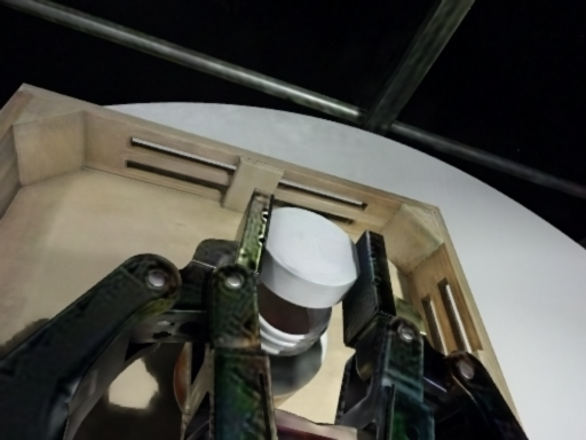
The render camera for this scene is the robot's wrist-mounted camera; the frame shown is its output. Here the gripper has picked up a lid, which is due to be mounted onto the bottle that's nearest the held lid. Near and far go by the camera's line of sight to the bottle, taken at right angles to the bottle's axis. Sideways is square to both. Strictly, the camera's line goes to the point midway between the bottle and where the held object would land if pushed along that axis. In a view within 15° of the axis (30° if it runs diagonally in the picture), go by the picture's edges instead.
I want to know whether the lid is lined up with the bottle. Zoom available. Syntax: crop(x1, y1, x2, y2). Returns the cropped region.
crop(180, 150, 400, 370)
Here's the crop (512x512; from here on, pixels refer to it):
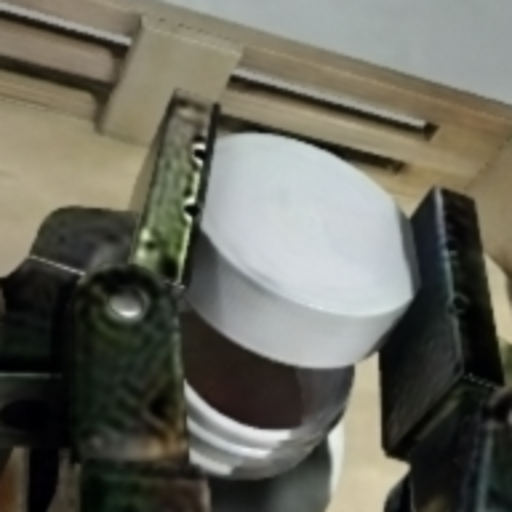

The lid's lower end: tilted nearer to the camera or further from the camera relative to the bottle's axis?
nearer

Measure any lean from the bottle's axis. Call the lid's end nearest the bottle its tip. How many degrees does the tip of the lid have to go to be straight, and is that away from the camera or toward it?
10°, away from the camera

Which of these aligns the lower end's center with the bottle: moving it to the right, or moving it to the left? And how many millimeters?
4.0 mm right

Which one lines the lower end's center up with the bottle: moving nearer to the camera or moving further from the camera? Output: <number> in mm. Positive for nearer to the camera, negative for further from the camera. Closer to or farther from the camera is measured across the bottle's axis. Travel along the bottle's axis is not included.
4.5

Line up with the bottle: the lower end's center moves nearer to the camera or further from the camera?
nearer
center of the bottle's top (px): (259, 336)
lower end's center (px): (278, 268)
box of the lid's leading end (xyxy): [158, 183, 393, 369]
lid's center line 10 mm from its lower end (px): (304, 222)
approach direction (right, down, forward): [-0.38, 0.62, 0.69]
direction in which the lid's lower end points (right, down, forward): [-0.38, 0.76, 0.54]
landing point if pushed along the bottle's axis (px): (252, 304)
